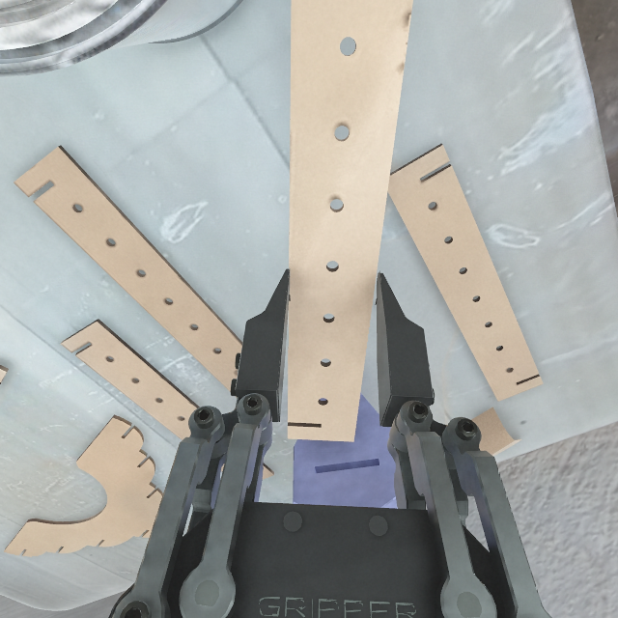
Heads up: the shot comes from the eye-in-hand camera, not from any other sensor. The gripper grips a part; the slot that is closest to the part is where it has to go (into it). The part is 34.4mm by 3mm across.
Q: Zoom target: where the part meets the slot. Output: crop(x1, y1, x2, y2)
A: crop(110, 190, 450, 530)
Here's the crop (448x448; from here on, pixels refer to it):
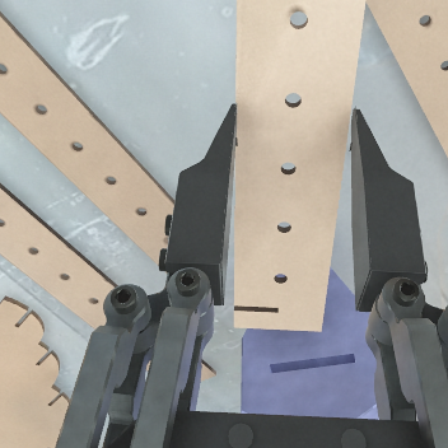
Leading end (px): (277, 326)

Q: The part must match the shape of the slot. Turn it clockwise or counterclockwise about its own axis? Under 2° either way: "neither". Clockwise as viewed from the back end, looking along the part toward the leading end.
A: Counterclockwise
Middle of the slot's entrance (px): (312, 363)
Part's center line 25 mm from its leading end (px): (280, 281)
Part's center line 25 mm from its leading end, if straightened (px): (266, 283)
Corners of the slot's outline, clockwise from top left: (269, 364), (353, 353), (355, 362), (269, 373)

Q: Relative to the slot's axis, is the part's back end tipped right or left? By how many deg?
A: 12° right

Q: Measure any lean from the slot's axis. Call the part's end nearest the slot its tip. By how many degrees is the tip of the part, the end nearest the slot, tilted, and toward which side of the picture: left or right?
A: 12° to the left

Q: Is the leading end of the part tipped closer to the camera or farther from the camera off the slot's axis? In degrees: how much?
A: 1° closer

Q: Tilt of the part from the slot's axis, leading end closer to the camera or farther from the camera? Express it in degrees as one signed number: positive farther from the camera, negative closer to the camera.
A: -1
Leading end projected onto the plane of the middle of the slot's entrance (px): (287, 364)
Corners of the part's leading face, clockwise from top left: (234, 321), (320, 325), (321, 331), (233, 327)

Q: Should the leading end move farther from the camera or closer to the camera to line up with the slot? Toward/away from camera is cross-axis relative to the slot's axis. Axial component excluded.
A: Closer

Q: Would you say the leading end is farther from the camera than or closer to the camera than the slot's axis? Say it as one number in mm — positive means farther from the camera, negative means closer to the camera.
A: 2.4
